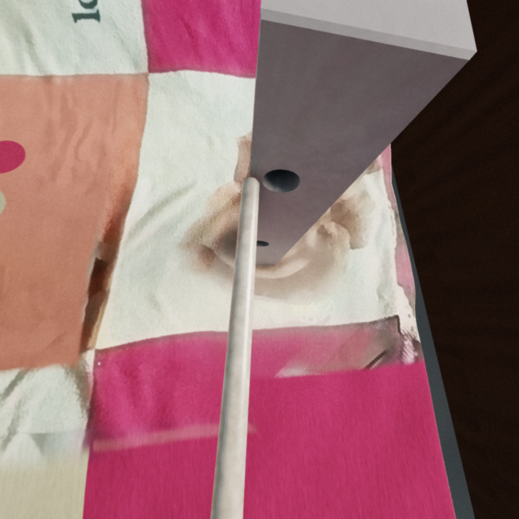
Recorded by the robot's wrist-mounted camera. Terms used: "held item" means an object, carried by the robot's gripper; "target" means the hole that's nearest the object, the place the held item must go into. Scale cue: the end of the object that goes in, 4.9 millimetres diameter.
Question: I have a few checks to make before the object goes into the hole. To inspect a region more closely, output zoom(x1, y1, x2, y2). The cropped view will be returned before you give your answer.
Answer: zoom(170, 120, 350, 300)
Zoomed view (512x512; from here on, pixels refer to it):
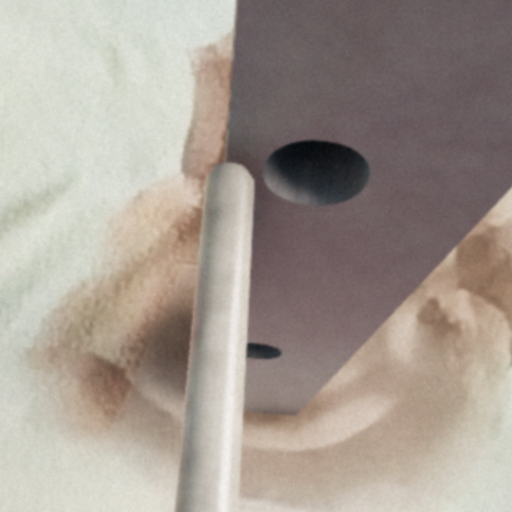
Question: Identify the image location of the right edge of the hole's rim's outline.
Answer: [369, 180]
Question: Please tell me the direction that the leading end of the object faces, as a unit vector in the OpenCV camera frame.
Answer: [0.06, -0.98, 0.21]
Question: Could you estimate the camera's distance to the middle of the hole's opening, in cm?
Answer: 6.0 cm
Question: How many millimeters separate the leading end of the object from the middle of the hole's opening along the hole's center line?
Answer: 2.1 mm
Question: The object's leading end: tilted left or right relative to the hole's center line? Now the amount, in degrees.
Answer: 2° left
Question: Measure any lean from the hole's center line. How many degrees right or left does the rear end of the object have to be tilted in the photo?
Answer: 2° left.
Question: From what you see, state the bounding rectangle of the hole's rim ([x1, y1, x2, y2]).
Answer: [263, 140, 369, 205]
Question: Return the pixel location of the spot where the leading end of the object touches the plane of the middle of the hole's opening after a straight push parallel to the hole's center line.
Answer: [233, 153]
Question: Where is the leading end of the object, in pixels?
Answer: [230, 173]
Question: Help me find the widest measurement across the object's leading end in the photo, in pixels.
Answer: 49
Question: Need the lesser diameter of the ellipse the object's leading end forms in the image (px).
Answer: 29
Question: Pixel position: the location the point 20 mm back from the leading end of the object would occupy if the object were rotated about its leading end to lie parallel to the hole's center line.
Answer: [209, 377]
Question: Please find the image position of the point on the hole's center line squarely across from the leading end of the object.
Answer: [314, 195]
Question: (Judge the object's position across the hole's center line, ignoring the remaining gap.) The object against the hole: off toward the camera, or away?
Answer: toward the camera
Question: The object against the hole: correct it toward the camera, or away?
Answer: away
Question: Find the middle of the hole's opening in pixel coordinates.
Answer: [315, 175]
